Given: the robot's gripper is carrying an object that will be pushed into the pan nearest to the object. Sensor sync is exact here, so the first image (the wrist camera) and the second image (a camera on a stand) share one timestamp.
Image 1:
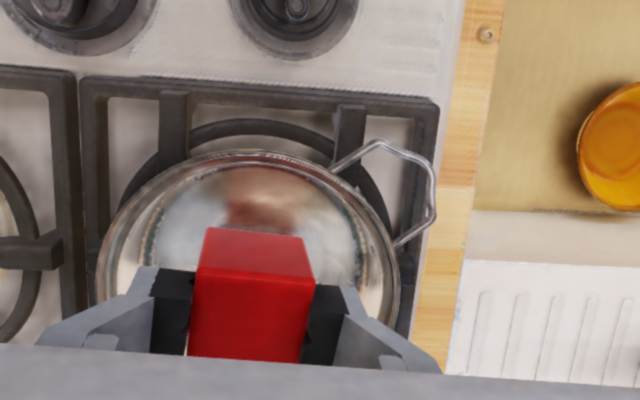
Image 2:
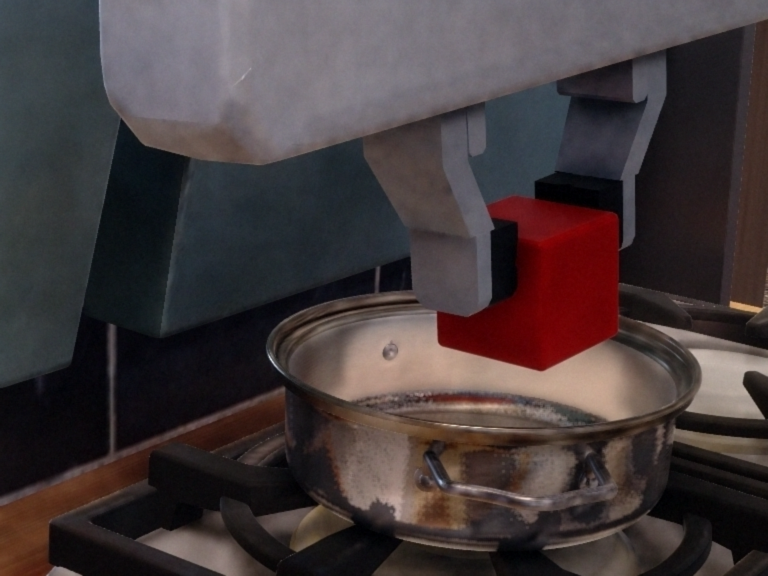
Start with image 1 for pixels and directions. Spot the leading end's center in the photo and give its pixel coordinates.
(249, 274)
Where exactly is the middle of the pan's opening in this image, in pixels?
(251, 299)
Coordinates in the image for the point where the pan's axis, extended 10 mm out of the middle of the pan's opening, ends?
(249, 314)
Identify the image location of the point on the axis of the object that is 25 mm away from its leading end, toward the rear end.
(249, 318)
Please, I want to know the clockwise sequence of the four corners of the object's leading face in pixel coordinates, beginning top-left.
(205, 224), (304, 236), (288, 319), (195, 311)
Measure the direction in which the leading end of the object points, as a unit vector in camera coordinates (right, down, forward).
[-0.14, -0.32, 0.94]
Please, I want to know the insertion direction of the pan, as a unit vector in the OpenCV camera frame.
[-0.07, -0.26, 0.96]
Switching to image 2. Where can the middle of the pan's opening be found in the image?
(483, 351)
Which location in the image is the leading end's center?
(528, 341)
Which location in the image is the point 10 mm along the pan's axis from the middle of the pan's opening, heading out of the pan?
(486, 309)
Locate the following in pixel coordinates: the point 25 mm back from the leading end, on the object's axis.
(526, 234)
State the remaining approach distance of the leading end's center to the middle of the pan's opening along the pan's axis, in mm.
4.7 mm
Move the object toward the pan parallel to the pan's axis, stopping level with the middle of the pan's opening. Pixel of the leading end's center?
(526, 361)
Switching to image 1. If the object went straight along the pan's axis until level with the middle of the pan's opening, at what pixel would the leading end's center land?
(250, 268)
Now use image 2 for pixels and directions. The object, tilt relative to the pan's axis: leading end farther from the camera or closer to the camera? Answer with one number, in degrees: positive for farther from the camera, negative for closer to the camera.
2
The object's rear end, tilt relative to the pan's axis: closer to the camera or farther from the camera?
closer
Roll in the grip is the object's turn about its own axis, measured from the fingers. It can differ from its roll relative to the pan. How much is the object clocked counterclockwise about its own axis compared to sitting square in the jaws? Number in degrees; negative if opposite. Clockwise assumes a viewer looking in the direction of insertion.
0
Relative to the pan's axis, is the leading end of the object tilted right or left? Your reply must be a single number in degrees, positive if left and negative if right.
-5
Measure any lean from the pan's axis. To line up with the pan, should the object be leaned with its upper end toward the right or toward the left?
Its upper end should be leaned toward the right.
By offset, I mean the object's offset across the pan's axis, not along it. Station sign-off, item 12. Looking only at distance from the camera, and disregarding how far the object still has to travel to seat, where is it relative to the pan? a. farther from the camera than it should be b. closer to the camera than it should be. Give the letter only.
b
